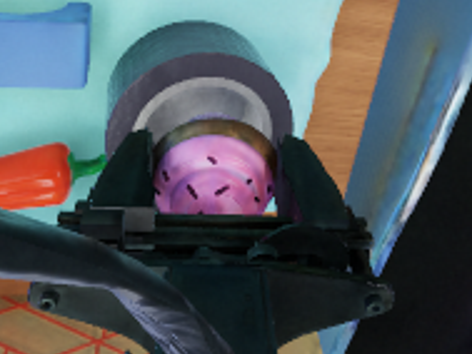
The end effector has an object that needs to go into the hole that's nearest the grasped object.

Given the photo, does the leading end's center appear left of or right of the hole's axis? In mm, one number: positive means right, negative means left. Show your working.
Leading end at (212, 141), hole at (203, 140)
Gap along the axis ≈ 2.6 mm
Pushed straight in, it lands at (211, 138)
Its miss has a component of 8.9 px right
Scale that way ≈ 2.3 px/mm
Offset = 8.9 / 2.3 = 3.9 mm
So: +3.9

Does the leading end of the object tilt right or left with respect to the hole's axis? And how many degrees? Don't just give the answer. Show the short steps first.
Leading end at (212, 141)
30 mm back along its center line: (213, 187)
If it were straight, that would be at (226, 185)
The difference has a component of 12.7 px left
At about 2.67 px/mm, that's 12.7 / 2.67 = 4.8 mm
Its tail end leans asin(4.8 / 30) = 9° that way, so its leading end points right
So: right, 9°
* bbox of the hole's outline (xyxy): [141, 86, 262, 191]
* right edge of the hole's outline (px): (261, 122)
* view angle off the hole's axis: 34°
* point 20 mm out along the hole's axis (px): (210, 168)
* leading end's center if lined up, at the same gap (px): (204, 144)
